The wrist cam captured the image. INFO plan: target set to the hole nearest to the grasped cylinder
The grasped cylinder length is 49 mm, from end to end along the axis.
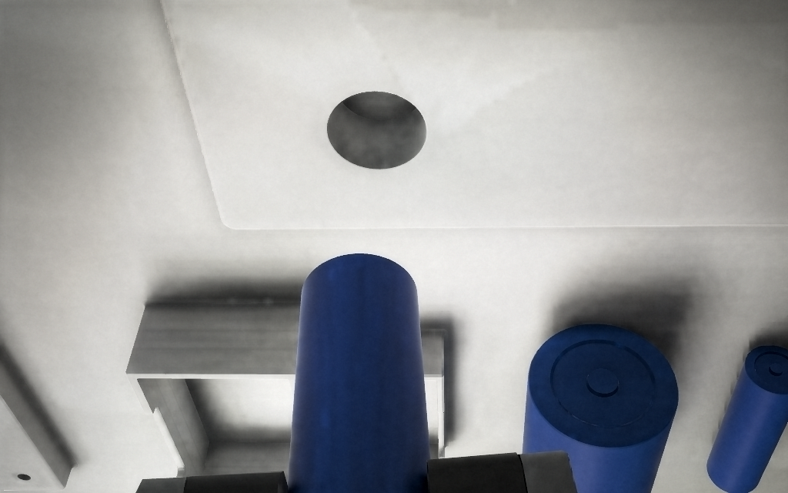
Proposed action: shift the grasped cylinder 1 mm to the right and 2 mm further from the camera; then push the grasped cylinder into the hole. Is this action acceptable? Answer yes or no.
No. Tilt the grasped cylinder's back end 3° to the left and 8° further from the camera, pivoting on its leading end. Then make that move, and slide it straight in.
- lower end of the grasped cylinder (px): (359, 295)
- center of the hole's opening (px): (376, 132)
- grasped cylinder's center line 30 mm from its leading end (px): (360, 477)
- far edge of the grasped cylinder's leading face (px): (356, 336)
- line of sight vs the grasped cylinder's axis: 43°
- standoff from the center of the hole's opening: 38 mm
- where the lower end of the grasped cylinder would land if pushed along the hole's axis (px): (374, 122)
